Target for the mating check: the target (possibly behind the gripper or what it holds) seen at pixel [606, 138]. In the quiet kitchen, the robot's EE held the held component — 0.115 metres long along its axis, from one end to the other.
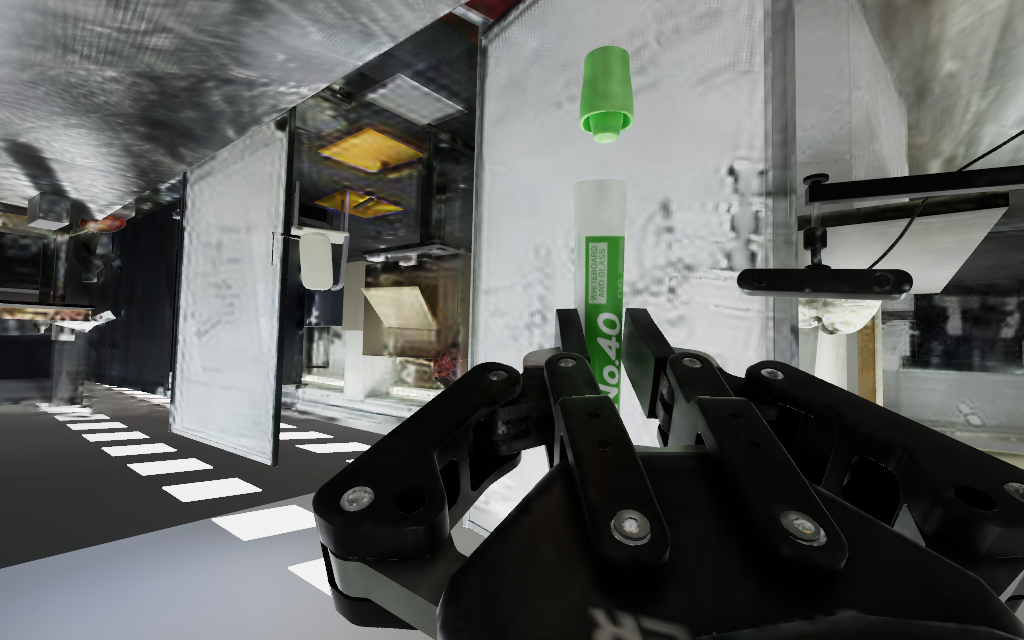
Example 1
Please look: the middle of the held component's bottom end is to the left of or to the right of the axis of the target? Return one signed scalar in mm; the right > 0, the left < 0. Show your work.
Leading end at [600, 183], target at [606, 138]
Gap along the axis ≈ 15.7 mm
Pushed straight on, it lands at [600, 138]
Its miss has a component of 5.4 px to the left
Scale that way ≈ 2.95 px/mm
Offset = 5.4 / 2.95 = 1.8 mm
=> -1.8

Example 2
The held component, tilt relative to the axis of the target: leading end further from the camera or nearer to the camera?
Nearer
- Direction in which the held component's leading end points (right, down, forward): [-0.01, -0.99, -0.13]
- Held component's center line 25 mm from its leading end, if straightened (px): [599, 255]
